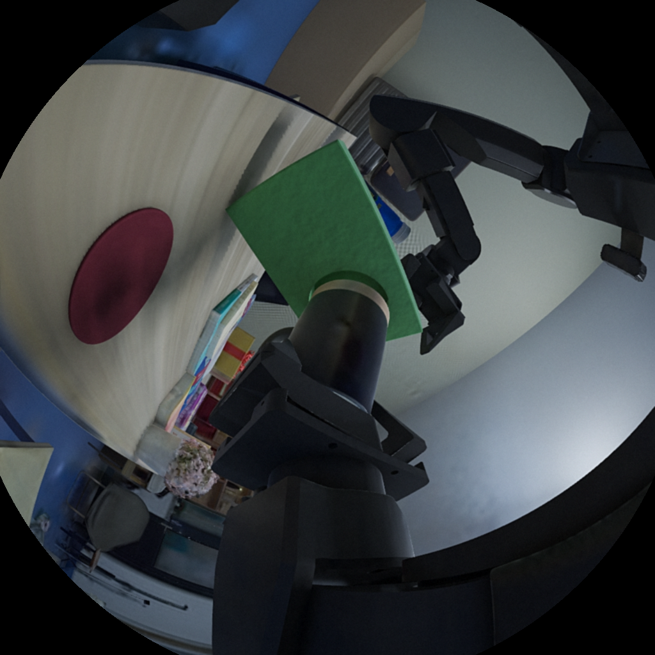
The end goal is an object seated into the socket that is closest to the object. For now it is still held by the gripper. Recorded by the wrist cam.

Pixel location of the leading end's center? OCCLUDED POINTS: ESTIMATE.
(349, 310)
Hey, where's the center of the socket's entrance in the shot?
(348, 306)
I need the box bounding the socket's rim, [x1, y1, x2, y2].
[308, 270, 388, 336]
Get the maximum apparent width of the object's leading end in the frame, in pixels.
78
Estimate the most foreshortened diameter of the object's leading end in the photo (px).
55
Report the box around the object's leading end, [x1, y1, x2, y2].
[312, 278, 388, 336]
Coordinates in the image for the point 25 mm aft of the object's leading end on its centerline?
(343, 328)
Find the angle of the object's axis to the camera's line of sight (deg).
45
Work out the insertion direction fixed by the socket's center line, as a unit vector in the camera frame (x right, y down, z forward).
[0.19, -0.63, 0.75]
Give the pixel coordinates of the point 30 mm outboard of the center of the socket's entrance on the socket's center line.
(344, 325)
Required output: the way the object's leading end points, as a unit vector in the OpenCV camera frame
[0.29, -0.71, 0.64]
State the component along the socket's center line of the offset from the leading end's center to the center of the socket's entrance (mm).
10.0
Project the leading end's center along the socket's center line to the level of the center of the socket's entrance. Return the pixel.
(350, 304)
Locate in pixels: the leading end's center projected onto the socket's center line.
(346, 312)
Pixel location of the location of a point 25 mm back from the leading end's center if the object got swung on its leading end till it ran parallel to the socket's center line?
(346, 326)
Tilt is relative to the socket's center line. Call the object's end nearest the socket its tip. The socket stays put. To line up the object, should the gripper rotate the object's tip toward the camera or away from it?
Rotate the tip 8° away from the camera.
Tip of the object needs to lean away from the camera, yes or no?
Yes
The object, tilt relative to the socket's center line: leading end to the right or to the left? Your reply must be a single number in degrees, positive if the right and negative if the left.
5
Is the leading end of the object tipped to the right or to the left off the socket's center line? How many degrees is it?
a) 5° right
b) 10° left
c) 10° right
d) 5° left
a
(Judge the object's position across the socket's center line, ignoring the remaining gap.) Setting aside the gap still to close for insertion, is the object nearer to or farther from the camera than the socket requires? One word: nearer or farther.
nearer
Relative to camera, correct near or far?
Far
